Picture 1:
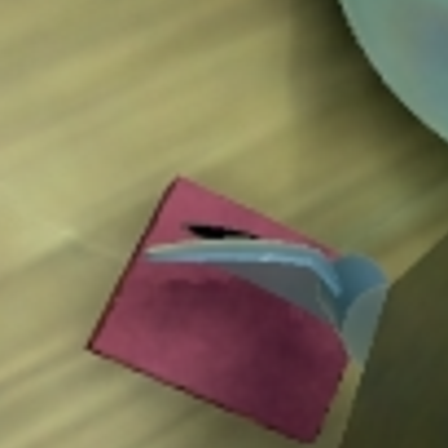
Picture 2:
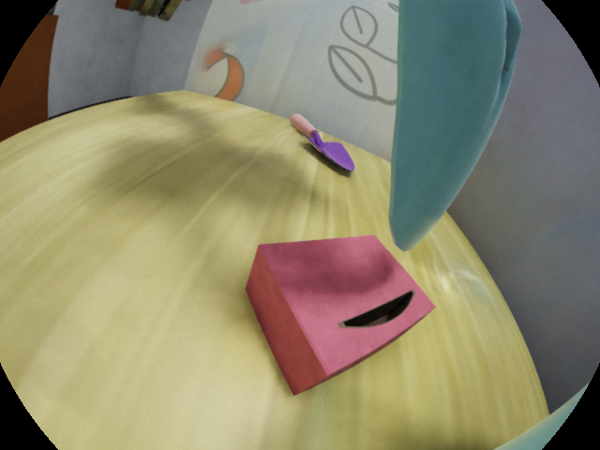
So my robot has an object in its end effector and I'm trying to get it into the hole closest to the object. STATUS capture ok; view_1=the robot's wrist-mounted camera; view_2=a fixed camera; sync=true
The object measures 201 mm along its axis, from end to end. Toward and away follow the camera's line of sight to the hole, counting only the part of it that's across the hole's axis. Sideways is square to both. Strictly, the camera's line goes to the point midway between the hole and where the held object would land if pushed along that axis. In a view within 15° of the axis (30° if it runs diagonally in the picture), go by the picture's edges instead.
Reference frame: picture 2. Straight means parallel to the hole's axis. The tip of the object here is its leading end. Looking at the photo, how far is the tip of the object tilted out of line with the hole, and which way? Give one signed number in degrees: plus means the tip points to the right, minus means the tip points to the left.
4.3°
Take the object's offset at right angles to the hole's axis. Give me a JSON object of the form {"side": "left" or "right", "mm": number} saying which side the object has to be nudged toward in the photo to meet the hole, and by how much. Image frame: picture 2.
{"side": "right", "mm": 10}
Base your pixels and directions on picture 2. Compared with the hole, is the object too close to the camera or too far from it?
Too far
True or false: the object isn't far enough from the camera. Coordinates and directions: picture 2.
False
